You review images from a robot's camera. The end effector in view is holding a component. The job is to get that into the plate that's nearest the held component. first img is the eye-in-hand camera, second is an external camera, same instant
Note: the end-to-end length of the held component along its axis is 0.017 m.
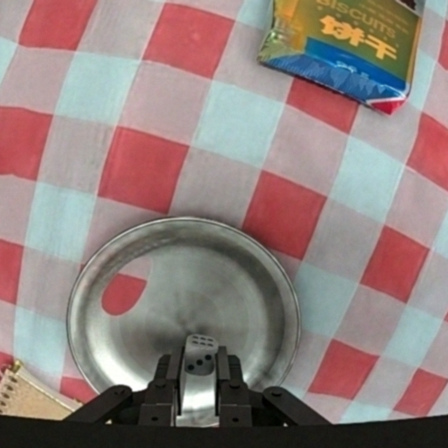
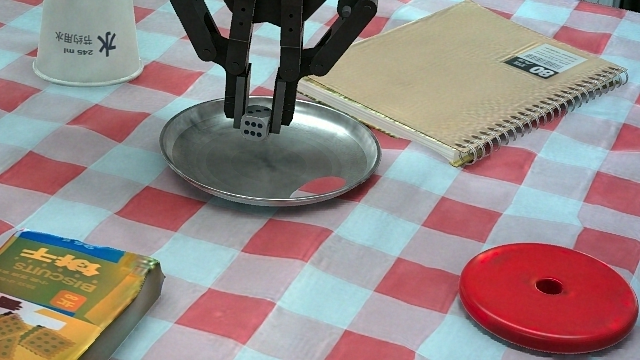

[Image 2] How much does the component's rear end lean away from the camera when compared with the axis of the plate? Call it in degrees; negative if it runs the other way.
-1

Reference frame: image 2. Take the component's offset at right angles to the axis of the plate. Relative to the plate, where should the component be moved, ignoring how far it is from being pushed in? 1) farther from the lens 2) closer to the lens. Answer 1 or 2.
2

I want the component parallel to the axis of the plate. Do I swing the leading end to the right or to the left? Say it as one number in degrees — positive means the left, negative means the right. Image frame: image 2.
-1
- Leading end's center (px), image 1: (200, 348)
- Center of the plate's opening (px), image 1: (182, 335)
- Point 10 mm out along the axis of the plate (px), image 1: (181, 343)
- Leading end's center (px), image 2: (256, 135)
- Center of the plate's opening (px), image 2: (270, 145)
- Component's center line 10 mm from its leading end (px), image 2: (257, 121)
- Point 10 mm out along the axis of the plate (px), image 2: (271, 131)
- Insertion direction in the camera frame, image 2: [-0.08, 0.87, 0.48]
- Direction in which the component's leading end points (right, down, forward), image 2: [-0.11, 0.87, 0.49]
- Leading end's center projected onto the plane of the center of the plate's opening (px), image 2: (255, 139)
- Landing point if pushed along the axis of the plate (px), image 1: (200, 345)

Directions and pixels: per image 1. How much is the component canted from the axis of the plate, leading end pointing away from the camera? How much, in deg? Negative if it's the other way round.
0
